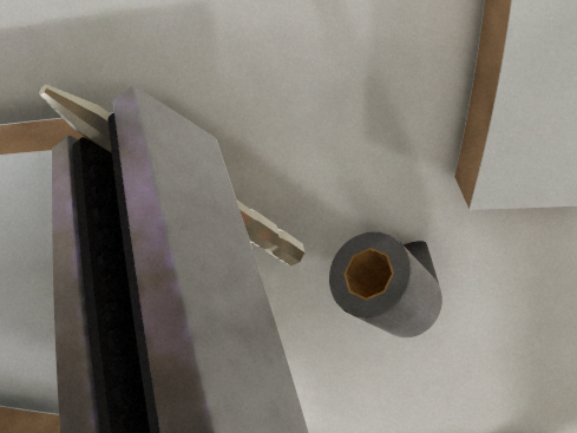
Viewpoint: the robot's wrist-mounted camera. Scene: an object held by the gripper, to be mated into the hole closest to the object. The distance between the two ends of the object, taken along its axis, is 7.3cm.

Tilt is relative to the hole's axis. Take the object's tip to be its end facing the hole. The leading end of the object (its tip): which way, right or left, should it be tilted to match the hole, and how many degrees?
Left, 3°
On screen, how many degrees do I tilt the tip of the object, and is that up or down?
4°, up
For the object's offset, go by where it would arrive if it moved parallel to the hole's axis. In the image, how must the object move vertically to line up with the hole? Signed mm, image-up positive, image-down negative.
-5 mm
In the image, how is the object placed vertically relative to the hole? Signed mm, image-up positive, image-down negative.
+5 mm
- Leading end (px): (293,253)
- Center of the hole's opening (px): (368,273)
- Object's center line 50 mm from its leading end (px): (146,157)
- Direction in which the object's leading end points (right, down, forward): [0.67, 0.41, 0.62]
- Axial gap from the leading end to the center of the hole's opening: 14 mm
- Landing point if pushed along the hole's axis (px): (318,268)
